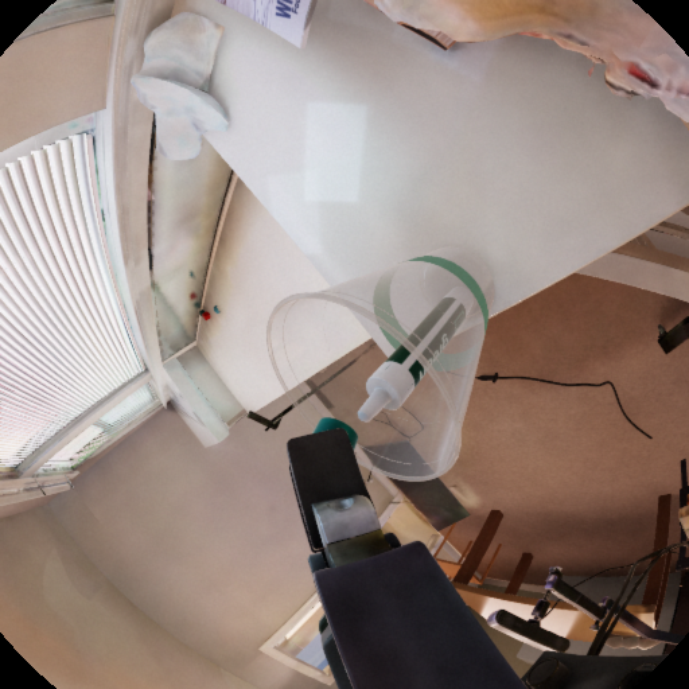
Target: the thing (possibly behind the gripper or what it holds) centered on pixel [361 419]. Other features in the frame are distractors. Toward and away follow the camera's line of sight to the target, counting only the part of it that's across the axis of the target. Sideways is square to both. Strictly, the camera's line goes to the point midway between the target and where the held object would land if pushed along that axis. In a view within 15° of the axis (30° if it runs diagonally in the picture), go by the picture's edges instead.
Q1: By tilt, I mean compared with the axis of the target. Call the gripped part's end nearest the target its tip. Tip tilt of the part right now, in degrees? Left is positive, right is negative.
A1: +18°
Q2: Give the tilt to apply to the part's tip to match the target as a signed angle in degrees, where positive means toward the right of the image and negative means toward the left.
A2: +18°
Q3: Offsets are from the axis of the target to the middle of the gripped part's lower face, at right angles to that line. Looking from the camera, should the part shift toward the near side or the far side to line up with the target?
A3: Near side
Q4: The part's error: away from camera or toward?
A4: Away from the camera.
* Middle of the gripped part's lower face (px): (338, 429)
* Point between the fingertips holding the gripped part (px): (315, 450)
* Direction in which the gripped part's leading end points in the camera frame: [0.35, -0.69, 0.63]
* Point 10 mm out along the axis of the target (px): (345, 436)
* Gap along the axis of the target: 0.0075 m
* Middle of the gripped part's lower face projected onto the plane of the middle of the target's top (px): (350, 417)
